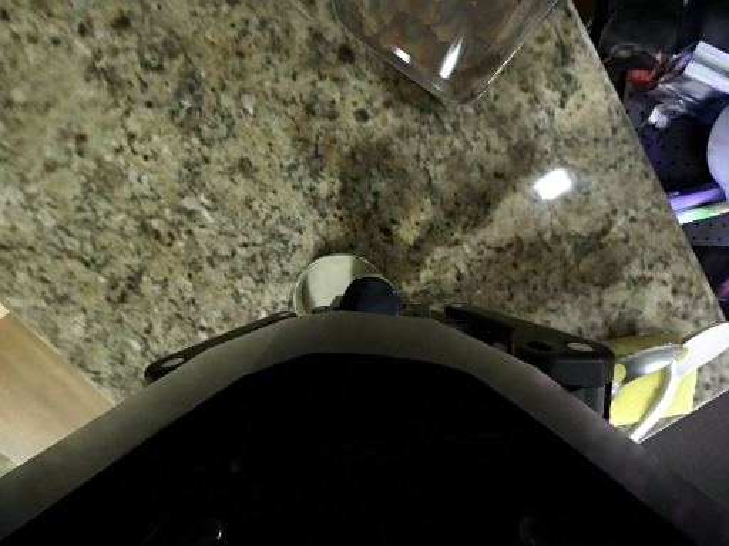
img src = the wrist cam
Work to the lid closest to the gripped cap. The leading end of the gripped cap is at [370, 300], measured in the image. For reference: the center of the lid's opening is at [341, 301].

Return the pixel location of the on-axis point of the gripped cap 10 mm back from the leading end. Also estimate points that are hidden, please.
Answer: [370, 303]
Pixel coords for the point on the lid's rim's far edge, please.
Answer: [339, 343]
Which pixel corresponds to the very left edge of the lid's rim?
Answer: [295, 298]
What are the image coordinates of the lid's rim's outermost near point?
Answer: [343, 255]
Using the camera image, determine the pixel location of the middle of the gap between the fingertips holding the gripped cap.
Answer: [371, 307]
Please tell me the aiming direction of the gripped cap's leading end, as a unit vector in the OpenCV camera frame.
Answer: [0.05, -0.14, 0.99]
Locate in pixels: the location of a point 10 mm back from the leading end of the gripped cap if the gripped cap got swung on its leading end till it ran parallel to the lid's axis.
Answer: [371, 304]
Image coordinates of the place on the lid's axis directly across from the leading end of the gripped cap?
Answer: [341, 302]
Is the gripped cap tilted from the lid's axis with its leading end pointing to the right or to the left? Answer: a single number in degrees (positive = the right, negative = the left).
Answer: +4.2
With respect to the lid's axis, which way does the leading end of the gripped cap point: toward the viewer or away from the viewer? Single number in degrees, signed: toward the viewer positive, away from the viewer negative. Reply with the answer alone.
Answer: -0.8
